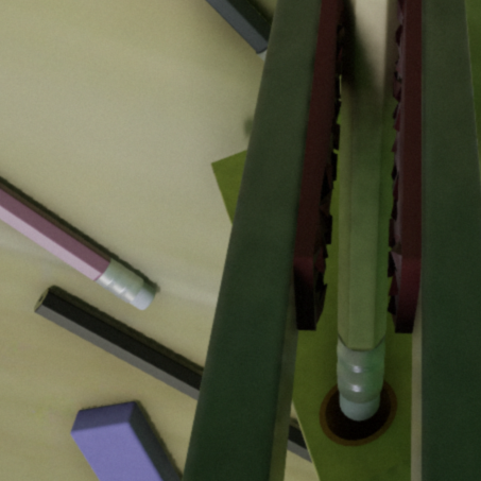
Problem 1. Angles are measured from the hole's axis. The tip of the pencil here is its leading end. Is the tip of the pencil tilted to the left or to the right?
The tip is tilted to the left.

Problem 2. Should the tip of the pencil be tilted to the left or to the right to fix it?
The tip should be tilted to the right.
